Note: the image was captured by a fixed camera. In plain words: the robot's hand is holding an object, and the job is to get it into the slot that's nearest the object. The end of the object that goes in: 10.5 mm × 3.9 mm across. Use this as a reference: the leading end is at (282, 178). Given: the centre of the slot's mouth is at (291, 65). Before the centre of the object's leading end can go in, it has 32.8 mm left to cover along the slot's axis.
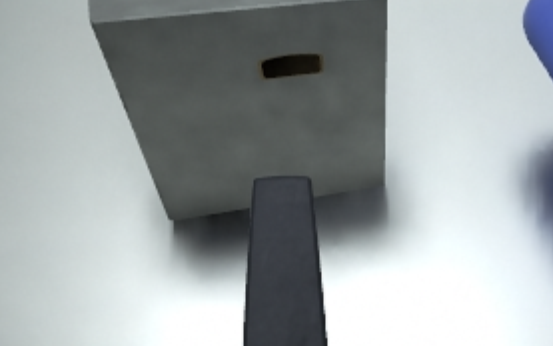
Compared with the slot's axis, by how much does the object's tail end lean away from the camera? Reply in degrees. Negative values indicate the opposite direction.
3

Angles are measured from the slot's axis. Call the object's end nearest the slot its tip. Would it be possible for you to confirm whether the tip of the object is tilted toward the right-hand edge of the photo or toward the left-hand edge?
It is tilted toward the right-hand edge.

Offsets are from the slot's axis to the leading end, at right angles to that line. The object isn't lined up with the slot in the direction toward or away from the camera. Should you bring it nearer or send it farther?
Farther

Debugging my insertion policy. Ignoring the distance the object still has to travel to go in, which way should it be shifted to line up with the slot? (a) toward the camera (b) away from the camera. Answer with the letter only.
b
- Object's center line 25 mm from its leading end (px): (285, 307)
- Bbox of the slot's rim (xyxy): [261, 54, 320, 78]
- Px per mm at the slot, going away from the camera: 4.1
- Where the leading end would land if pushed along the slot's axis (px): (253, 54)
